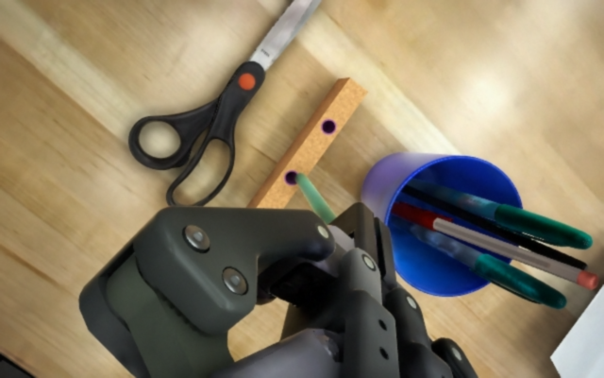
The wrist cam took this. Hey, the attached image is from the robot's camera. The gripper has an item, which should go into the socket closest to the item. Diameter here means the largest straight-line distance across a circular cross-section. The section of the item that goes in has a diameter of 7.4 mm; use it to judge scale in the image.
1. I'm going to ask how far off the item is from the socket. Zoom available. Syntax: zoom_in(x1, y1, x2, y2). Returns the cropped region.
zoom_in(240, 140, 340, 240)
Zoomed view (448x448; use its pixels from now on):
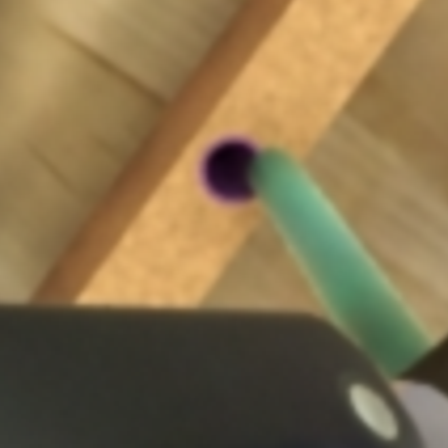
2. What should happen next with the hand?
Move the item 5.3 mm left. Then push it straight in.
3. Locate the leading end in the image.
(272, 171)
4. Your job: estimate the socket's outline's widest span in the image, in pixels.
56 px
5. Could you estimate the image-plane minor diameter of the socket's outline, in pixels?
55 px
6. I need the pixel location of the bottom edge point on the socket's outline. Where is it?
(233, 198)
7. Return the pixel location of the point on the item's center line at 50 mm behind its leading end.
(323, 245)
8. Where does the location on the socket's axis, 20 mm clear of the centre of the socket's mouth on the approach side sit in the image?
(248, 196)
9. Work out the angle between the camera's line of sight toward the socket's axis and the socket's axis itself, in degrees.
11 degrees
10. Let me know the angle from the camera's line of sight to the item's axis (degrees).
12 degrees
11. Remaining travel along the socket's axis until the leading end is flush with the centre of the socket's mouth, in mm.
Unclear from nearly end-on: probably 0 to 18 mm. A side view would settle it.
